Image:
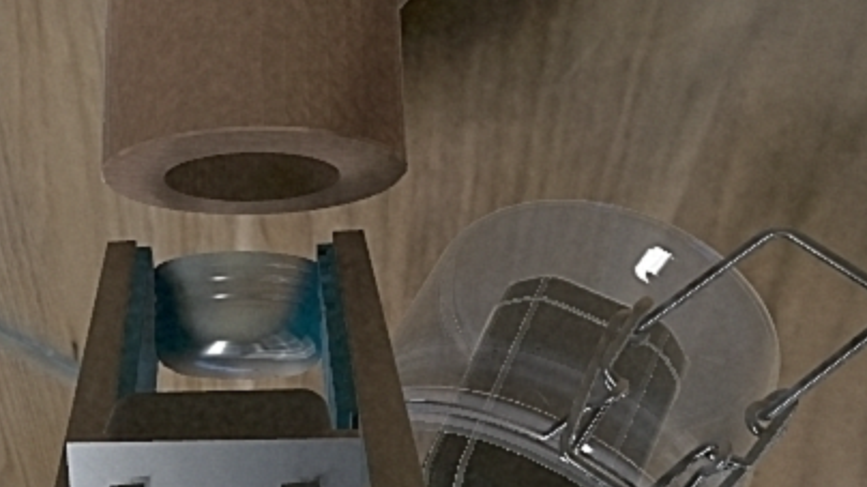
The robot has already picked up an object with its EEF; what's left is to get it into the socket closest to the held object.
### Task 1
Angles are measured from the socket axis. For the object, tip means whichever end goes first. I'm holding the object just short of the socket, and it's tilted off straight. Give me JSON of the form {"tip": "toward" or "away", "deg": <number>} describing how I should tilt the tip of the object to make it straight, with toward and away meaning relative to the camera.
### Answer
{"tip": "toward", "deg": 2}

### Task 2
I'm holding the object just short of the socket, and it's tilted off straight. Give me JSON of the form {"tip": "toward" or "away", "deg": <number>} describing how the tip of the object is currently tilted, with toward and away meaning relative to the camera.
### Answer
{"tip": "away", "deg": 2}
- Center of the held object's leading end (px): (237, 271)
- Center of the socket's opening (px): (251, 178)
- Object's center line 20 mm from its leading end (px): (239, 370)
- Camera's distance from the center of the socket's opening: 19.9 cm

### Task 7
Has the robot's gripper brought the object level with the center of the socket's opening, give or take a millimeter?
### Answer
No
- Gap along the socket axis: 18.3 mm
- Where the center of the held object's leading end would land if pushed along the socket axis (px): (236, 183)
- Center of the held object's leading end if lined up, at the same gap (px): (252, 267)
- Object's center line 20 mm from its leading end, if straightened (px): (238, 371)
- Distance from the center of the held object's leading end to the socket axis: 4.6 mm
